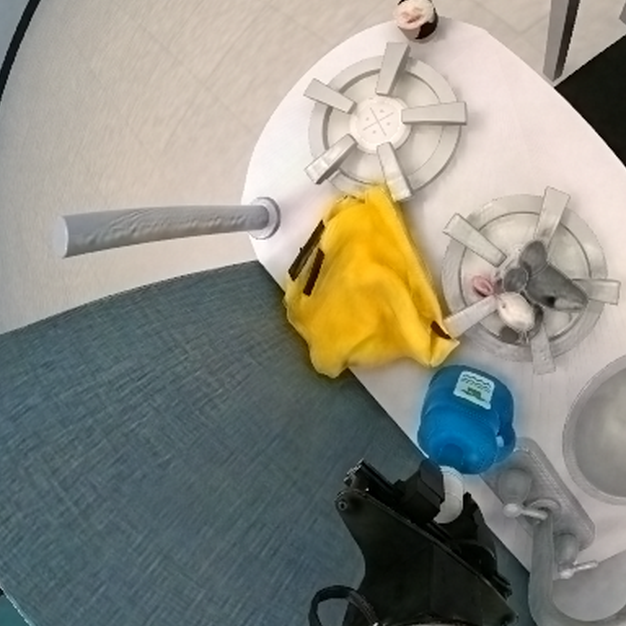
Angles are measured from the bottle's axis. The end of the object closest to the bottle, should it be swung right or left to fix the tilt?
It should be swung right.

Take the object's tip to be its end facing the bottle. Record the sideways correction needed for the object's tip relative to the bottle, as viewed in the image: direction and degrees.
Right, 11°

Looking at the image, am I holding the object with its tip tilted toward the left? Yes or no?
Yes

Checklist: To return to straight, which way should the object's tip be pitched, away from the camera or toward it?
The tip should be pitched 12° toward the camera.

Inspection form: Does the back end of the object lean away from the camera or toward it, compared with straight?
The back end leans 12° toward the camera.
